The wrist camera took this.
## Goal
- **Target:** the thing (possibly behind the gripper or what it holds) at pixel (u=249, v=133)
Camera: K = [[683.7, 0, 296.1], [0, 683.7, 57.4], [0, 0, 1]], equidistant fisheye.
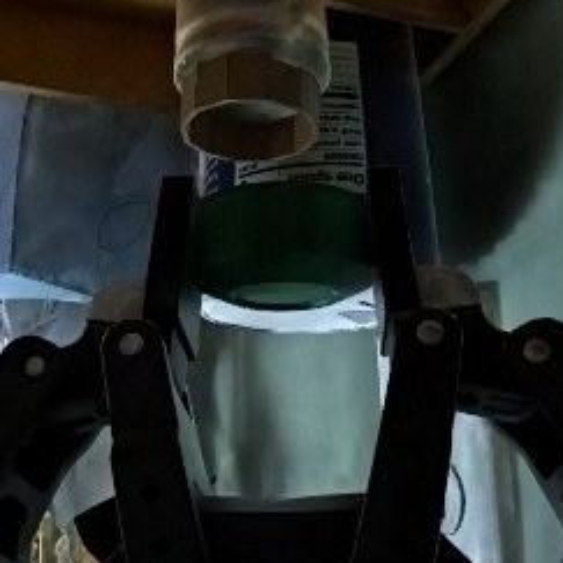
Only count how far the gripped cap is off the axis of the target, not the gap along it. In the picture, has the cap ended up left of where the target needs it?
No
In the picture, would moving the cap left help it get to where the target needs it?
Yes
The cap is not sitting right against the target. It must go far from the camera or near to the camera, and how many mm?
Far from the camera, by 9 mm.
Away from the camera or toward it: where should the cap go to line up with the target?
Away from it
